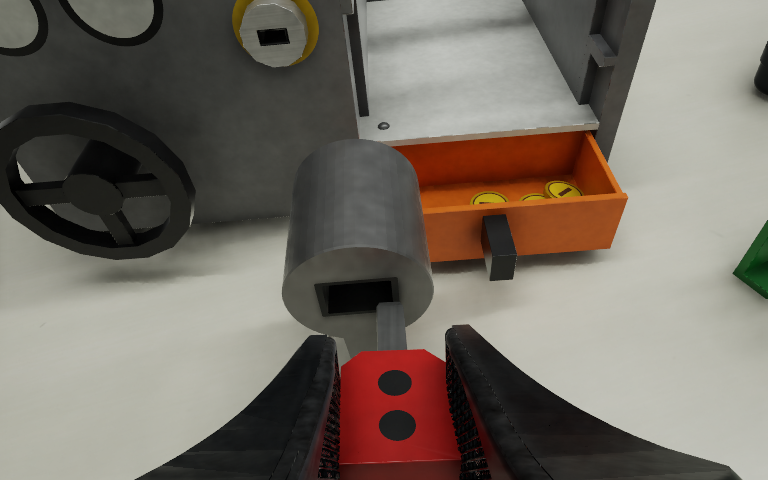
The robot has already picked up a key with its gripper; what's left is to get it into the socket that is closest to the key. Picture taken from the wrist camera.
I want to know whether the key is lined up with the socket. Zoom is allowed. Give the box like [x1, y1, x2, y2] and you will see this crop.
[210, 180, 510, 480]
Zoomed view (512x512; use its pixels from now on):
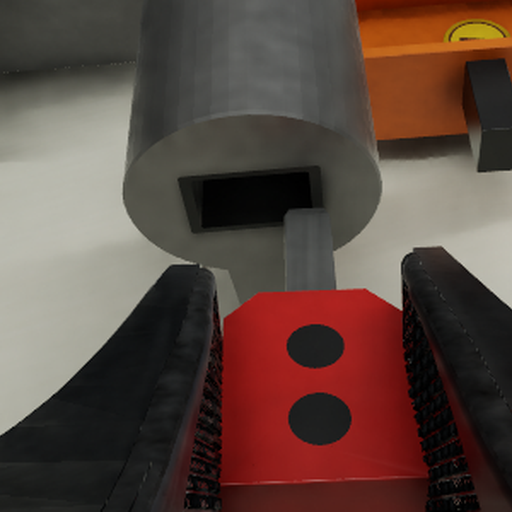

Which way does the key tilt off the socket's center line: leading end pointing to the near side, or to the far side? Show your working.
If it were straight, the key would be seen about 53° from end-on
It's seen about 39° from end-on
Its back end leans 53 - 39 = 14° to the near side, so its leading end points to the far side
=> far side

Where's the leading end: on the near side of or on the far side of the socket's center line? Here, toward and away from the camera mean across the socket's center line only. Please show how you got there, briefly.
Leading end at [306, 210], socket at [253, 200]
Gap along the axis ≈ 1.5 mm
Pushed straight in, it lands at [305, 203]
Its miss has a component of 5.2 px to the far side
Scale that way ≈ 3.42 px/mm
Offset = 5.2 / 3.42 = 1.5 mm
=> far side
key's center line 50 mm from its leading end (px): [320, 455]
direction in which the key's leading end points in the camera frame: [-0.03, -0.53, 0.85]
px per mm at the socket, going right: 5.7
